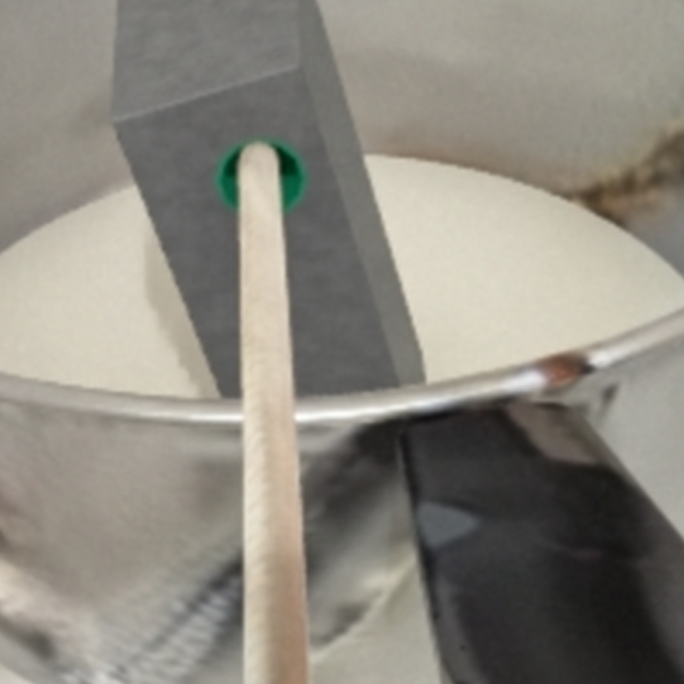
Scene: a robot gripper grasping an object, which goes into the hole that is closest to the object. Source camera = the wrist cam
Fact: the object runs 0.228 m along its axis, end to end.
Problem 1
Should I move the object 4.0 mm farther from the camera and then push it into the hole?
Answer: Not yet. Tilt the object's rear end 15° farther from the camera, pivoting on its leading end. Then make that move, and guide it straight in.
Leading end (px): (258,160)
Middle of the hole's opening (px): (261,179)
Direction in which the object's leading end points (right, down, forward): [0.02, -0.57, 0.82]
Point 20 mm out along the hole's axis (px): (264,266)
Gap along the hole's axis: 1.6 mm
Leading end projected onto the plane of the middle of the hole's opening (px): (258,153)
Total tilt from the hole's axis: 15°
